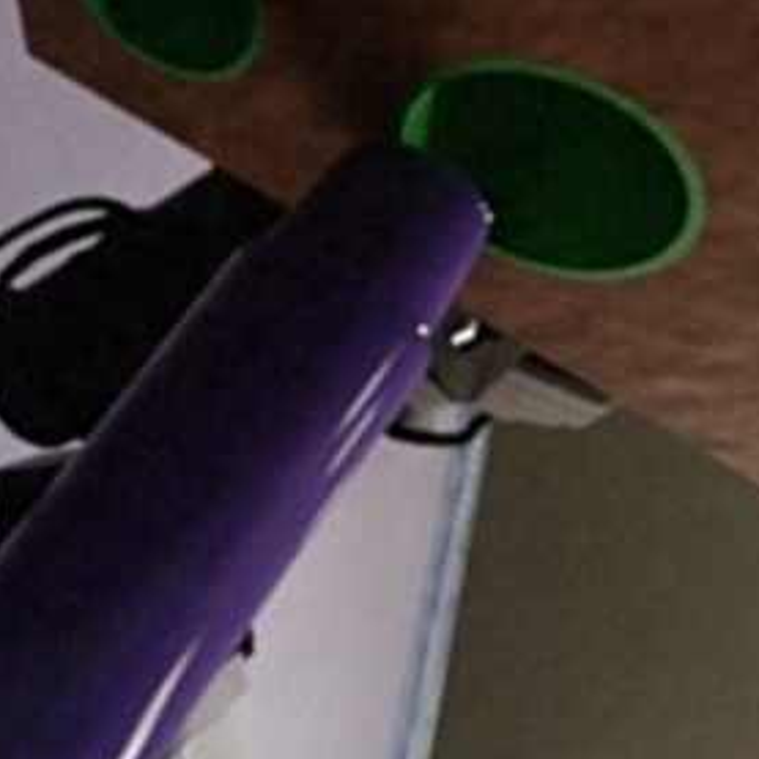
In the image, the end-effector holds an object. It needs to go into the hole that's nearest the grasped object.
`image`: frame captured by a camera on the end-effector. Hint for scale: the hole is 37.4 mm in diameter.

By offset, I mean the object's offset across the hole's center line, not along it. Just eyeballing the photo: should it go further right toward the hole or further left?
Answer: It should go further right.

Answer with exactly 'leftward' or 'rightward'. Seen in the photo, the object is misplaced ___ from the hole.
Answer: leftward

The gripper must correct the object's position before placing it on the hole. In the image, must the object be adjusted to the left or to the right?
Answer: To the right

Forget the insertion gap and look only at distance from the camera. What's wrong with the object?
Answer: Too far from the camera.

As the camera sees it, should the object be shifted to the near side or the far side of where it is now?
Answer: the near side
